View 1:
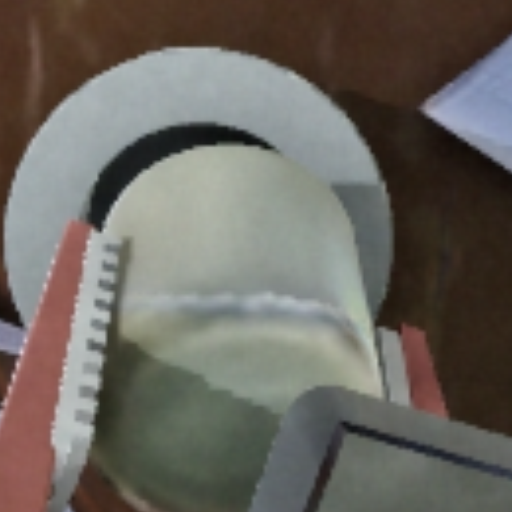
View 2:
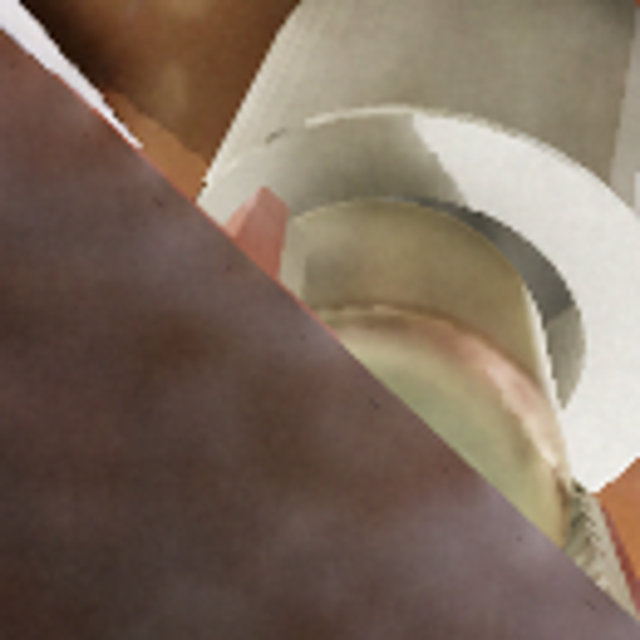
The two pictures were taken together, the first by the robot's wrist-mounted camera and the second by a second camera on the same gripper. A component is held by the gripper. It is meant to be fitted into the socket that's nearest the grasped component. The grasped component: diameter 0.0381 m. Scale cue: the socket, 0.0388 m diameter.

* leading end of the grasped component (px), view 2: (376, 357)

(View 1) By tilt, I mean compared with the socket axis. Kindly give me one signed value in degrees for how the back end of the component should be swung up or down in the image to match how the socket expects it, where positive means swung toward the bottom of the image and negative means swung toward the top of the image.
-21°

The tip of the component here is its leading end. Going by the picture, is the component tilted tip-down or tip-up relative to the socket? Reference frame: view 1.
tip-up
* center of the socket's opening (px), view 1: (200, 248)
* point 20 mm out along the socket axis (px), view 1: (202, 272)
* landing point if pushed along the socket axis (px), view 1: (226, 247)
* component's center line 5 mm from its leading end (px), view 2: (375, 372)

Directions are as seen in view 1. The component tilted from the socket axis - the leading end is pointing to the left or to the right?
right

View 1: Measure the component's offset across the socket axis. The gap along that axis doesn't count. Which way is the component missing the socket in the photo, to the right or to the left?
It's missing it to the right.
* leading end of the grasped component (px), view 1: (228, 254)
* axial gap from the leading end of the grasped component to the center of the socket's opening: 7 mm
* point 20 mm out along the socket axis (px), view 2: (388, 445)
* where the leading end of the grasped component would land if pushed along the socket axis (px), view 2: (387, 322)
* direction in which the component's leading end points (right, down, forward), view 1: [-0.03, -0.56, 0.83]
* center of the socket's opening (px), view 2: (419, 336)
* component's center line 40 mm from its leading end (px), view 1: (231, 422)

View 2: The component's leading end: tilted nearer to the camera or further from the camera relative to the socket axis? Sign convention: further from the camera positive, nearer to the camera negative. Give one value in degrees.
20

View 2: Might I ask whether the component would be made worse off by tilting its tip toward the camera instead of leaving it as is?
No
